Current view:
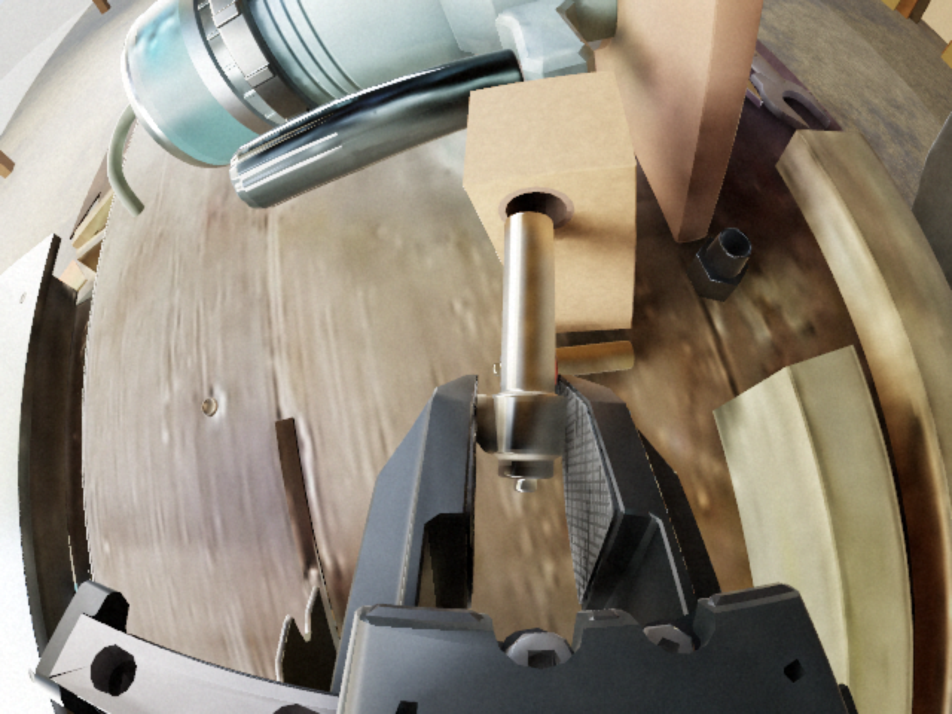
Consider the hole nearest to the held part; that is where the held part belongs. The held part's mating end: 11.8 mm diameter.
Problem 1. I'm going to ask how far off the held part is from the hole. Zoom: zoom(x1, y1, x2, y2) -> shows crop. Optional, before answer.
zoom(440, 120, 740, 420)
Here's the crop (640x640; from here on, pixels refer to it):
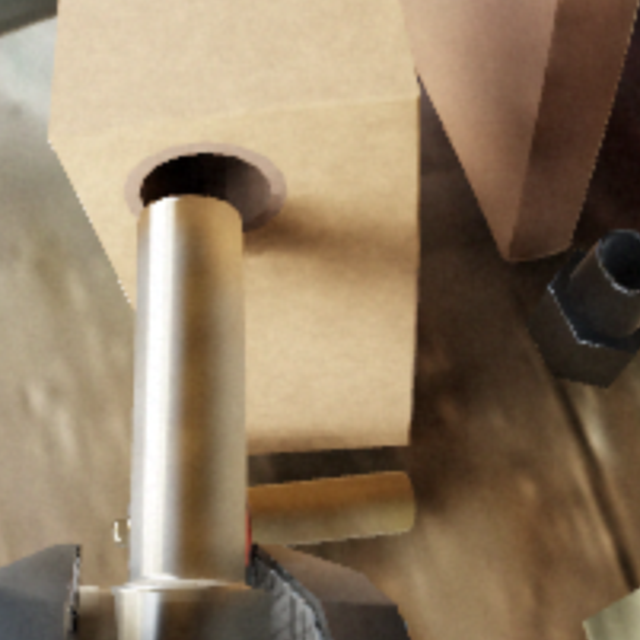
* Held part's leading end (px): [189, 218]
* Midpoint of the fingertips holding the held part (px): [181, 530]
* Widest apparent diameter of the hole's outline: 131 px
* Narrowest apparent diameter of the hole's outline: 78 px
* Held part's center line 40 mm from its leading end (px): [186, 567]
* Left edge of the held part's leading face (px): [137, 219]
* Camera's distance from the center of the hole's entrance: 11.2 cm
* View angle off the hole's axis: 53°
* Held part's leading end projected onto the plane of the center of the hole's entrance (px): [189, 206]
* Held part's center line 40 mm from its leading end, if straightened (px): [191, 558]

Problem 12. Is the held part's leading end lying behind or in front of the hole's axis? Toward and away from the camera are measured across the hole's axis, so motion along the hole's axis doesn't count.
Behind

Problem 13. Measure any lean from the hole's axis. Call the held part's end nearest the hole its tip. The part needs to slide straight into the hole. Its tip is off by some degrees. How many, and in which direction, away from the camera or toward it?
6 degrees, toward the camera.
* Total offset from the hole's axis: 3.0 mm
